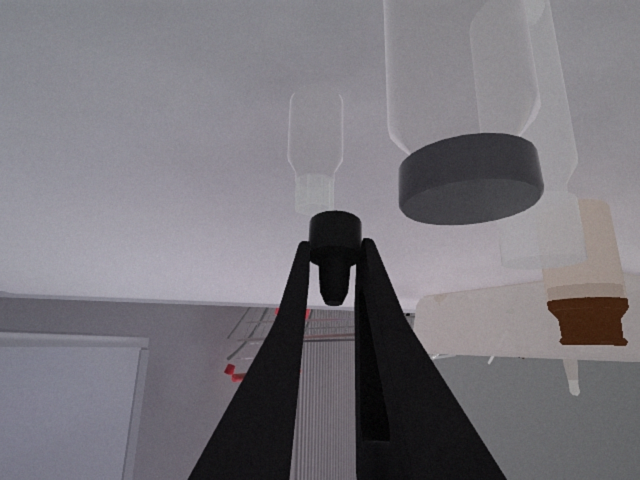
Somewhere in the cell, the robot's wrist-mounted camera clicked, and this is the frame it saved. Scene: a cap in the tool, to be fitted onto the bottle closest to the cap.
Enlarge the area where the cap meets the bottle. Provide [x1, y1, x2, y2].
[230, 200, 380, 350]
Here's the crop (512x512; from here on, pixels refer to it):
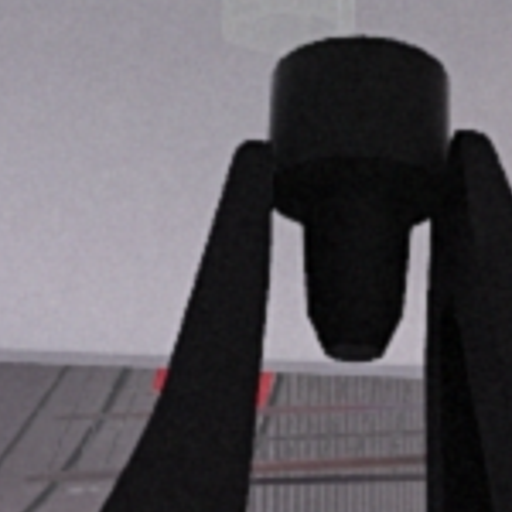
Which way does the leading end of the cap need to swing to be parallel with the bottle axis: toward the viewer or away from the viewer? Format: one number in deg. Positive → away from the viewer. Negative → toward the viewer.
-12
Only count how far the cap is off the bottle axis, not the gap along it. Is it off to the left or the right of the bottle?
right
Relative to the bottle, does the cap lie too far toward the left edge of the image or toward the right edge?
It lies too far toward the right edge.
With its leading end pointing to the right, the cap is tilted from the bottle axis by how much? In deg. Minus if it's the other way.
0
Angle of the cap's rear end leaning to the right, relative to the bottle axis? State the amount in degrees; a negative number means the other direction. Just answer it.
0
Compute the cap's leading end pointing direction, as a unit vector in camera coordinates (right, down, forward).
[0.02, -0.89, 0.46]
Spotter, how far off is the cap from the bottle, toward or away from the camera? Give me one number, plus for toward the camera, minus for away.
-4.4 mm
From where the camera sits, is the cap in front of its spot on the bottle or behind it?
behind
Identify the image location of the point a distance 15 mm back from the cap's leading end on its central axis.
(358, 214)
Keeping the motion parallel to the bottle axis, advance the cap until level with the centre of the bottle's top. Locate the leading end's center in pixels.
(360, 48)
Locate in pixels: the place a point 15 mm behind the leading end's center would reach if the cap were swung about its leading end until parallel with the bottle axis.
(358, 224)
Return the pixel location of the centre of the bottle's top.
(288, 32)
